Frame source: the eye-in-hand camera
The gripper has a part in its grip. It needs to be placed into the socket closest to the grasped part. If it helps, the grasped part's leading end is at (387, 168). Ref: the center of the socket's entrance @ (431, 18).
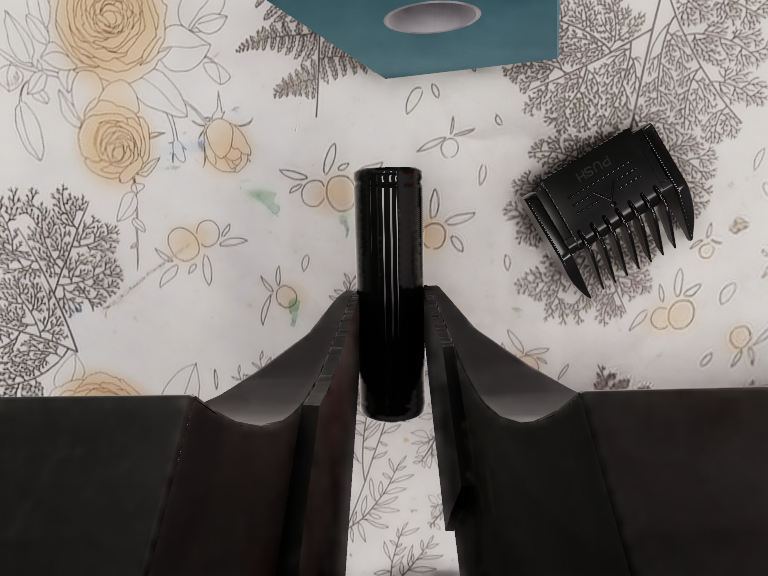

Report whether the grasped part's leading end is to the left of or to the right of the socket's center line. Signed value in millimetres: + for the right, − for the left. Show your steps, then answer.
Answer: Leading end at (387, 168), socket at (431, 18)
Gap along the axis ≈ 33.4 mm
Pushed straight in, it lands at (382, 33)
Its miss has a component of 50.2 px to the left
Scale that way ≈ 4.12 px/mm
Offset = 50.2 / 4.12 = 12.2 mm
So: -12.2

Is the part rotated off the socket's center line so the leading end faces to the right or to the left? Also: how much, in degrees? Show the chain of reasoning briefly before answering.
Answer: Leading end at (387, 168)
50 mm back along its center line: (391, 353)
If it were straight, that would be at (395, 352)
The difference has a component of 3.7 px to the left
At about 3.6 px/mm, that's 3.7 / 3.6 = 1.0 mm
Its back end leans asin(1.0 / 50) = 1° that way, so its leading end points to the right
So: right, 1°

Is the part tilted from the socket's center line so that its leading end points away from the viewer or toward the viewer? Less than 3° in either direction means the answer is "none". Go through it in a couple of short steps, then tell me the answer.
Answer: Leading end at (387, 168)
50 mm back along its center line: (391, 353)
If it were straight, that would be at (395, 352)
The difference has a component of 0.2 px toward the viewer
At about 1.03 px/mm, that's 0.2 / 1.03 = 0.2 mm
Its back end leans asin(0.2 / 50) = 0° that way
So: none

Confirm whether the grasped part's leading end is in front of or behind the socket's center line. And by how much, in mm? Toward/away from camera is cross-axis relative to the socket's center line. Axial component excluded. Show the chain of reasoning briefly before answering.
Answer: Leading end at (387, 168), socket at (431, 18)
Gap along the axis ≈ 33.4 mm
Pushed straight in, it lands at (382, 33)
Its miss has a component of 12.0 px away from the viewer
Scale that way ≈ 1.3 px/mm
Offset = 12.0 / 1.3 = 9.2 mm
So: behind, 9.2 mm

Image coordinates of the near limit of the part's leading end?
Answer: (386, 166)

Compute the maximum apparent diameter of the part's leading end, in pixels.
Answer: 70 px

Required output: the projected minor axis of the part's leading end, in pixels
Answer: 4 px

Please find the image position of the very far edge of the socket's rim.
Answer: (430, 32)

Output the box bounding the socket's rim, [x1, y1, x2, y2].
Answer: [388, 2, 476, 32]

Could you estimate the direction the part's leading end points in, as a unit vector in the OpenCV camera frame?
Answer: [-0.02, -0.99, -0.16]

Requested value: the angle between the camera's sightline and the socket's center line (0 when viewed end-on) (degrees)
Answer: 73°

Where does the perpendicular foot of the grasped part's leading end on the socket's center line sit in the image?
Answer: (435, 164)

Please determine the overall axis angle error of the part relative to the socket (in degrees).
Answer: 1°
